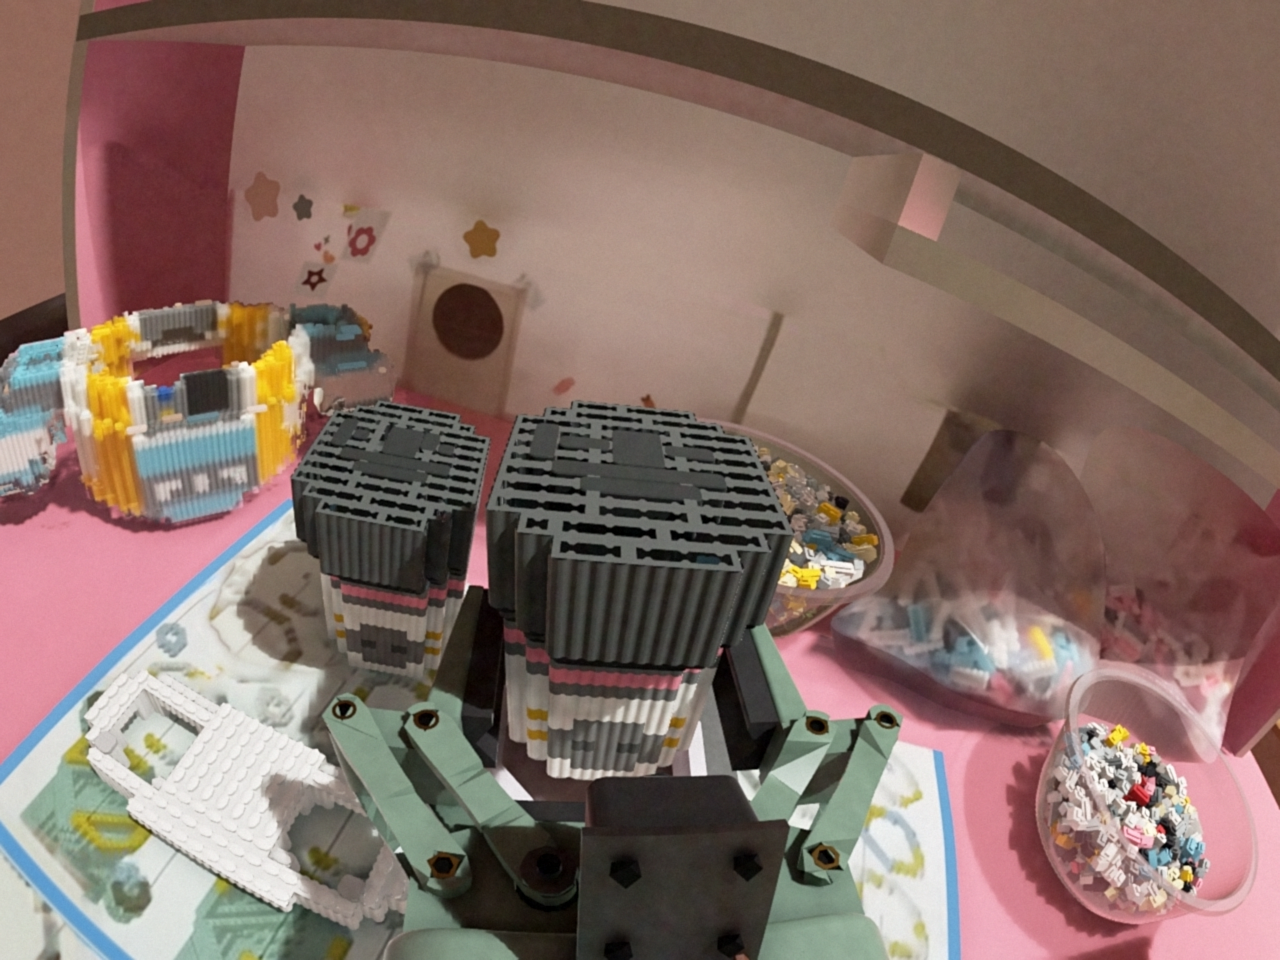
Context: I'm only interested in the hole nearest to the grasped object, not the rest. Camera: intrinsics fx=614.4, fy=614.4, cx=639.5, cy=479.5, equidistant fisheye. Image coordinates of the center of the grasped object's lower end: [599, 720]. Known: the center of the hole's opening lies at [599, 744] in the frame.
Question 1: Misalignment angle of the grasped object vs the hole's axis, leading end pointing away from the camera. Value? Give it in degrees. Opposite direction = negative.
-1
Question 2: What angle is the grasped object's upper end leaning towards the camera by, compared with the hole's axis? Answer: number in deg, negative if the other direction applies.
-1
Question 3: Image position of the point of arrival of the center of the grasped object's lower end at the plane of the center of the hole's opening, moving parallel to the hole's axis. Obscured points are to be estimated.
[595, 730]
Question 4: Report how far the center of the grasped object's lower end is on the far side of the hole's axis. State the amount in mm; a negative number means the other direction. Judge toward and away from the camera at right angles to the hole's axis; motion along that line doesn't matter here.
+5.2
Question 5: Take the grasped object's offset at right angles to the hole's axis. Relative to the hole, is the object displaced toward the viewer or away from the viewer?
Away from the viewer
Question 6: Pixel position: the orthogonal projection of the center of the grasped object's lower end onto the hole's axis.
[604, 734]
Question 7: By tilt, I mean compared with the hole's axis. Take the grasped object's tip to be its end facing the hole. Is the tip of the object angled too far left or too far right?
Too far right
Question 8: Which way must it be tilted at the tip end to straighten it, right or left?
left
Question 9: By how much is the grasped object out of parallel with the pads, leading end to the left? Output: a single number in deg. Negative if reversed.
+1
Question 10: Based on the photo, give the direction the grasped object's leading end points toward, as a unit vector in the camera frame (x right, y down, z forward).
[-0.13, 0.88, 0.47]
